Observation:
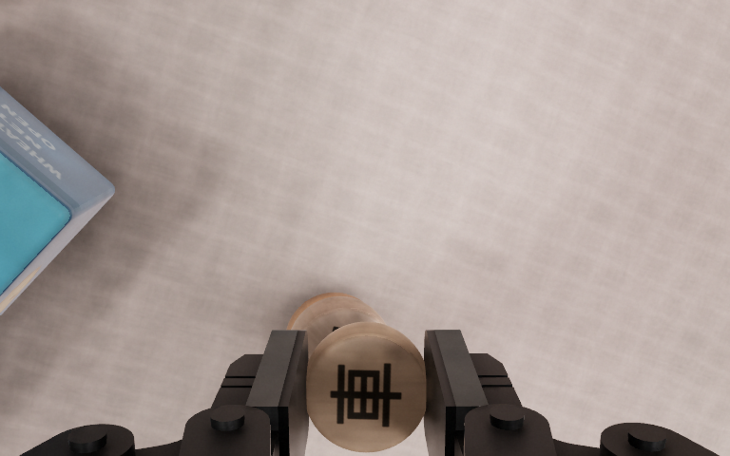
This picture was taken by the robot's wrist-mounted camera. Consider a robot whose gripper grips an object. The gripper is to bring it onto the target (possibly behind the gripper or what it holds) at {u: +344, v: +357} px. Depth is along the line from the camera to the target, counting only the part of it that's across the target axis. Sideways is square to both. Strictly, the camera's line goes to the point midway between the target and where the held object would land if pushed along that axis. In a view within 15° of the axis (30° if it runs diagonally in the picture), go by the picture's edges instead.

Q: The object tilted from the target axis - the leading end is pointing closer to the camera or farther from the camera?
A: farther
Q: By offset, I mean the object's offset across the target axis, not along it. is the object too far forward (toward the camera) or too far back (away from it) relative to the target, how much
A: too far forward, 3.8 mm
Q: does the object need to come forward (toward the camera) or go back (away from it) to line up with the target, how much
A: back, 3.8 mm
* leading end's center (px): [366, 377]
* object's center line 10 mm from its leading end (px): [366, 394]
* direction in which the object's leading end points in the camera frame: [0.00, -0.14, 0.99]
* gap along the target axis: 22.3 mm
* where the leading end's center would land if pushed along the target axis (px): [345, 339]
